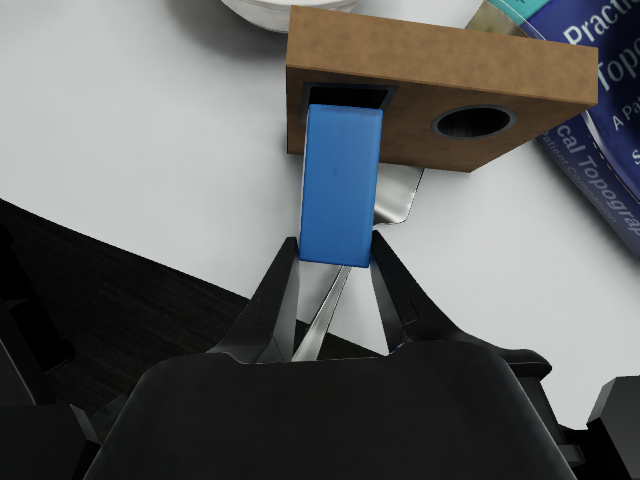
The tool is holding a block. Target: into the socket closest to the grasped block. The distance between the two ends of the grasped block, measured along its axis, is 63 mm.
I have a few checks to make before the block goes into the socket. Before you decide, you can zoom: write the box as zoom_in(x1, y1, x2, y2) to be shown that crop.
zoom_in(170, 50, 500, 380)
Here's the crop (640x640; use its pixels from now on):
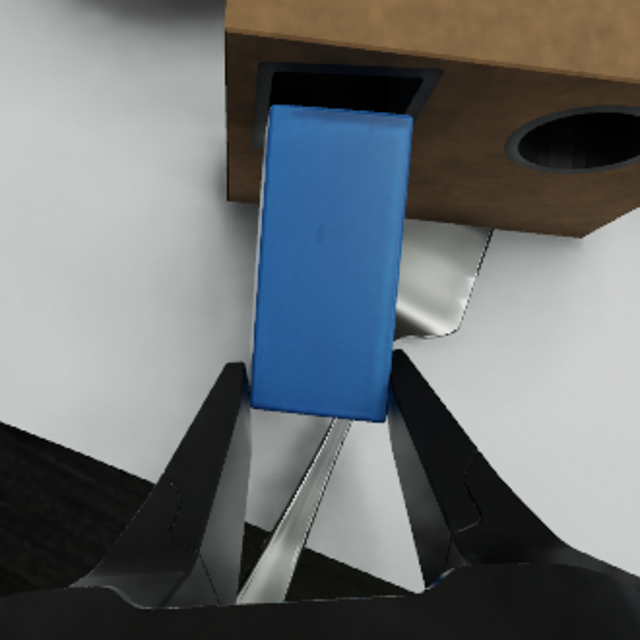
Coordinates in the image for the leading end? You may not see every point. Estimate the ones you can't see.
(331, 126)
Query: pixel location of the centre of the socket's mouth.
(335, 114)
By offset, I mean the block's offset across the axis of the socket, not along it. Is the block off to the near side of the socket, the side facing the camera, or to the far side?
near
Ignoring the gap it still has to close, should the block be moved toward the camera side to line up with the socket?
No
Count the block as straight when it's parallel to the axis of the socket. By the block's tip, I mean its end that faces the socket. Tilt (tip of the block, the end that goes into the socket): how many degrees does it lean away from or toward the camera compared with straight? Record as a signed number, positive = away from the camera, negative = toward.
-11°
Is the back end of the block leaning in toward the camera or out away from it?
away
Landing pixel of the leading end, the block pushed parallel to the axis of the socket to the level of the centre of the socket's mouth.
(332, 107)
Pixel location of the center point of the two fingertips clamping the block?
(308, 371)
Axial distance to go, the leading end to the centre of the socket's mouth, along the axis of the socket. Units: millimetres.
4.4 mm
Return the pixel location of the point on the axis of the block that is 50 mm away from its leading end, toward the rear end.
(312, 347)
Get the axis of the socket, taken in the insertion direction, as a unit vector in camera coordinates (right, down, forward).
[0.08, -0.99, 0.09]
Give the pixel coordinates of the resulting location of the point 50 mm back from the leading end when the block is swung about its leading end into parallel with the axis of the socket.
(314, 346)
